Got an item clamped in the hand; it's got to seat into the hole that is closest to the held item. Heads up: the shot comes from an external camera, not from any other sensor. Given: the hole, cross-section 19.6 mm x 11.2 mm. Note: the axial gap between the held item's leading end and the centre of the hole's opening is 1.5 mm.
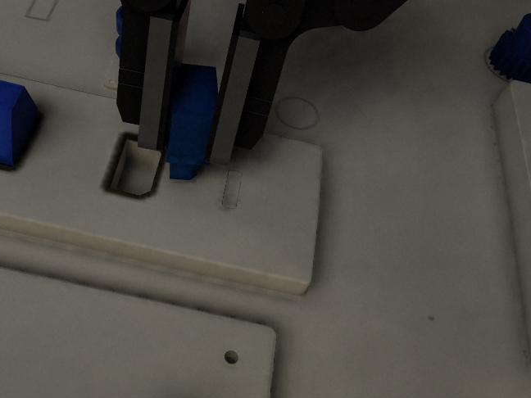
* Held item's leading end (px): (183, 158)
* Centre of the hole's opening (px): (137, 165)
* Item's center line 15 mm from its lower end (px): (189, 120)
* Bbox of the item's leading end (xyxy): [169, 138, 196, 180]
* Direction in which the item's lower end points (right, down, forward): [-0.17, 0.65, 0.74]
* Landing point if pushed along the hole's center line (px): (182, 162)
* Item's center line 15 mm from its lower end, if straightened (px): (188, 124)

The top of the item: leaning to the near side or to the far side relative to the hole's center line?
Far side

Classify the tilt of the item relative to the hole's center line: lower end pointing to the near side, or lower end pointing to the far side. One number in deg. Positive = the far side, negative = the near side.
-5

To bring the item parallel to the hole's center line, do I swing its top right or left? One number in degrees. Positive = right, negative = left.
-1

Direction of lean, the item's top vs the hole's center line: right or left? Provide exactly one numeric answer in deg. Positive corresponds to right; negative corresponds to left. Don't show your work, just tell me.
+1

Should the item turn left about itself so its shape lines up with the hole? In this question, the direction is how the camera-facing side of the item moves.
Yes

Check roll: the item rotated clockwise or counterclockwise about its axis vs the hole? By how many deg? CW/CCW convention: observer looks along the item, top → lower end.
12° counterclockwise

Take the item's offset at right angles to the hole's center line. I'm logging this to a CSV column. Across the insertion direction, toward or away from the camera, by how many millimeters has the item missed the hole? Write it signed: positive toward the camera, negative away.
-3.1

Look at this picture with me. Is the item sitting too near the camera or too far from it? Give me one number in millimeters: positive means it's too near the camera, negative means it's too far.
-3.1 mm

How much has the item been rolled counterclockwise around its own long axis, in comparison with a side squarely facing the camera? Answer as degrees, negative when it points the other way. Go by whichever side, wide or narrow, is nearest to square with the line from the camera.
+8

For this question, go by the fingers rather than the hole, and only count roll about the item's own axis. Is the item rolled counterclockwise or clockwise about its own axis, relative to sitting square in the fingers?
Counterclockwise
